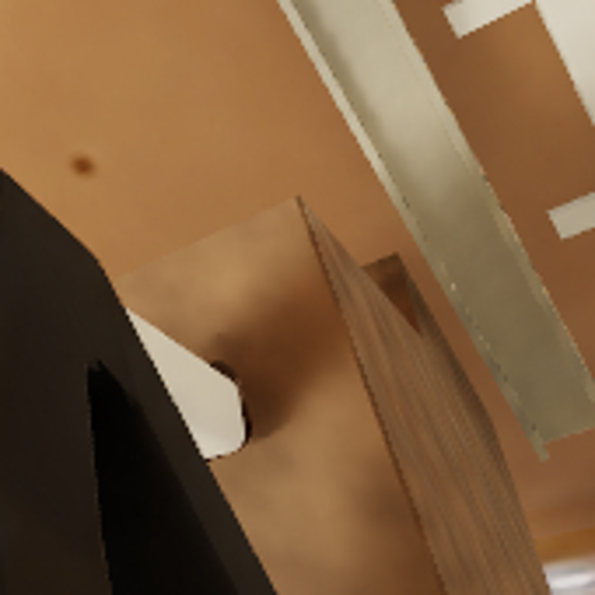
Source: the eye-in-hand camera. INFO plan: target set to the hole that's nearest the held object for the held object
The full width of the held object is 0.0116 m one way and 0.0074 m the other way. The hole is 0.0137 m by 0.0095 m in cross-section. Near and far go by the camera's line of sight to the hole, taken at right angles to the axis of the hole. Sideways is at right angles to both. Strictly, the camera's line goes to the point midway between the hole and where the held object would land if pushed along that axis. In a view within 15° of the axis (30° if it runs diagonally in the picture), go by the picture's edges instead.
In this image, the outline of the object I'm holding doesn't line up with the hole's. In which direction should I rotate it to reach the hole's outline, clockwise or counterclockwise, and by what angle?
Counterclockwise, 6°.

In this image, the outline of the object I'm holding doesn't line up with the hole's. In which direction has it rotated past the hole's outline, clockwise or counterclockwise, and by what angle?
Clockwise, 6°.

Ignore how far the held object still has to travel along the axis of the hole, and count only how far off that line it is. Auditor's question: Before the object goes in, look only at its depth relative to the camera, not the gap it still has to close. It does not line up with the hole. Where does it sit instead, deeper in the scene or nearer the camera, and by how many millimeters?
Nearer the camera, 2.1 mm

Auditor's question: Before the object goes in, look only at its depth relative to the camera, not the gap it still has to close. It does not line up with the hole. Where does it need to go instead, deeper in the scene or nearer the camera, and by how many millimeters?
Deeper in the scene, 2.1 mm

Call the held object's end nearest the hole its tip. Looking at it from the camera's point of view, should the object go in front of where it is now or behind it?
behind
